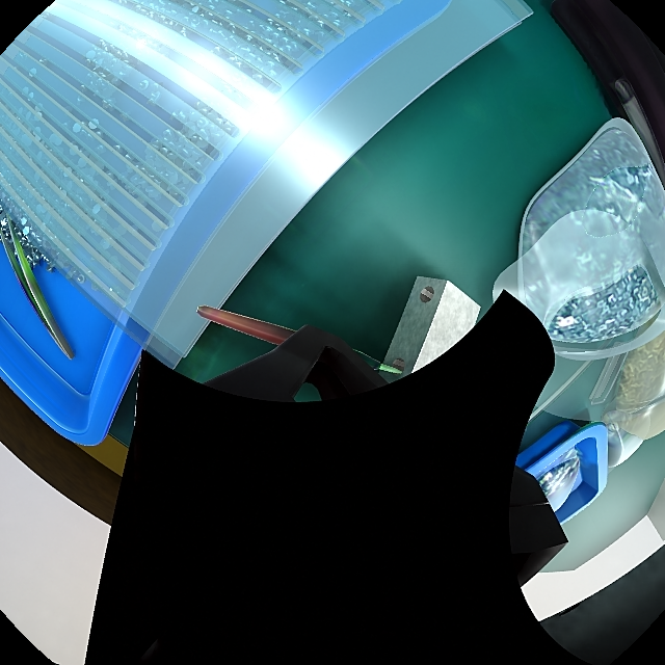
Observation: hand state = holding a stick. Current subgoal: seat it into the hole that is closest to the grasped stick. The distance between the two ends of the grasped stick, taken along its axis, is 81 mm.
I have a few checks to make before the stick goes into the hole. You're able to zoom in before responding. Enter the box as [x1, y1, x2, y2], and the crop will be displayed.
[330, 330, 440, 440]
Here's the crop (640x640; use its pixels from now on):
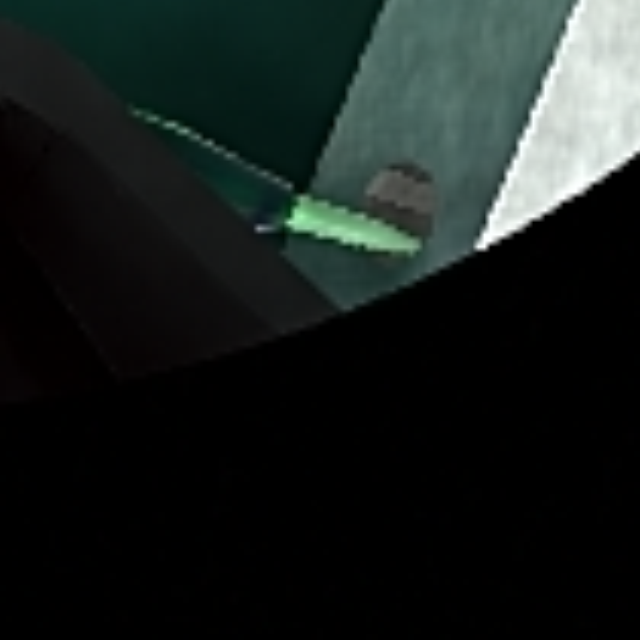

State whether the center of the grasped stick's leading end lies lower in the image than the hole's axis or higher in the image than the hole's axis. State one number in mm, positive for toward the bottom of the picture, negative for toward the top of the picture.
2

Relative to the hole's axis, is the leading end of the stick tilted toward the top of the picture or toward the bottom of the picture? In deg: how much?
1 degree up

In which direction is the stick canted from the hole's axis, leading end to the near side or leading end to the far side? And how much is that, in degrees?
3 degrees to the near side

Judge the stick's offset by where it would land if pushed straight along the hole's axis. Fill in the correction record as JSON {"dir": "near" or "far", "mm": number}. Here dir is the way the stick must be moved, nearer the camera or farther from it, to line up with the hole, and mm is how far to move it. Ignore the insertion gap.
{"dir": "far", "mm": 5}
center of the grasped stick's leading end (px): [413, 245]
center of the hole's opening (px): [396, 213]
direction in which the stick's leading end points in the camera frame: [0.81, 0.28, 0.51]
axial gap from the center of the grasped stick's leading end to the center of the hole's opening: 2 mm
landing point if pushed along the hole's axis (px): [435, 252]
